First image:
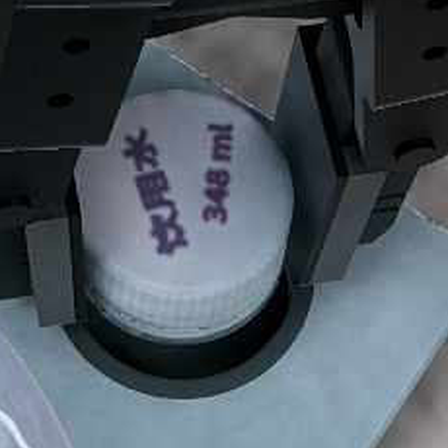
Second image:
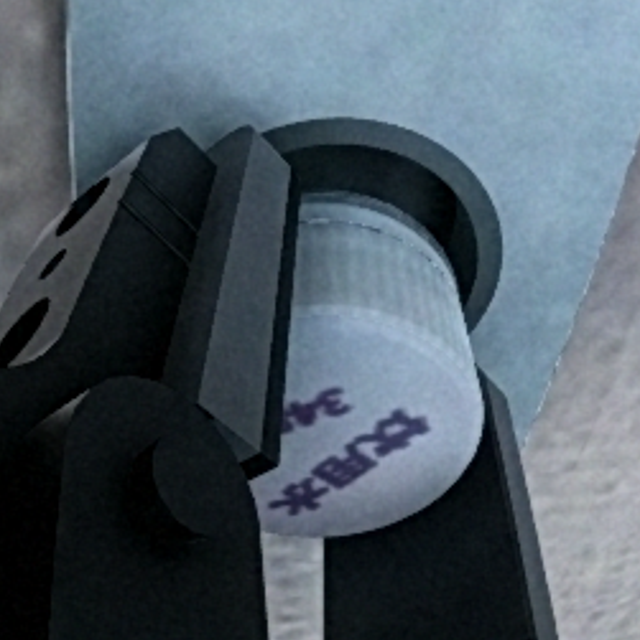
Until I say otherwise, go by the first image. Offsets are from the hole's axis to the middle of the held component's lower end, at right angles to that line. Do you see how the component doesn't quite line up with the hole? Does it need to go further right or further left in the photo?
It needs to go further right.
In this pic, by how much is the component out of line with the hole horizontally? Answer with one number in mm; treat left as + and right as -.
+0.9 mm
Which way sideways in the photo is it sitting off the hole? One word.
left
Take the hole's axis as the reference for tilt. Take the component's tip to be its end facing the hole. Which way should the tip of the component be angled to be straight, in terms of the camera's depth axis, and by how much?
Away from the camera, 1.6°
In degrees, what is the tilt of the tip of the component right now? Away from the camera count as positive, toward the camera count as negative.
-1.6°
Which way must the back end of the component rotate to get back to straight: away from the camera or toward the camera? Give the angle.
Toward the camera, 1.6°
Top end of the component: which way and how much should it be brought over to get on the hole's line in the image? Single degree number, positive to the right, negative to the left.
-2.9°
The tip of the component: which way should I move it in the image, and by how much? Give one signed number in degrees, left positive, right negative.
-2.9°
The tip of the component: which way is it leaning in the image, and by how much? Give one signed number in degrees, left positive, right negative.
2.9°
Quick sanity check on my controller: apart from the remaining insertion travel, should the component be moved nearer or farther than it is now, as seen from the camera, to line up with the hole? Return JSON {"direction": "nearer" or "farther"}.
{"direction": "nearer"}
